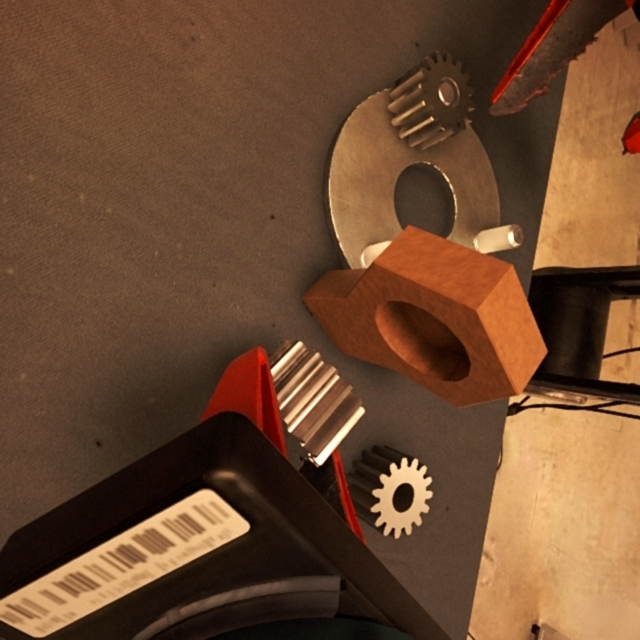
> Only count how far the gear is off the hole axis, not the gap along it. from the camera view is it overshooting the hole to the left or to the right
to the left

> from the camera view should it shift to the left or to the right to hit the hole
to the right

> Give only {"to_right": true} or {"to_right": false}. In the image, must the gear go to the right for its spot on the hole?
{"to_right": true}

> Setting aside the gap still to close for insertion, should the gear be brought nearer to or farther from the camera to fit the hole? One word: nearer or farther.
nearer
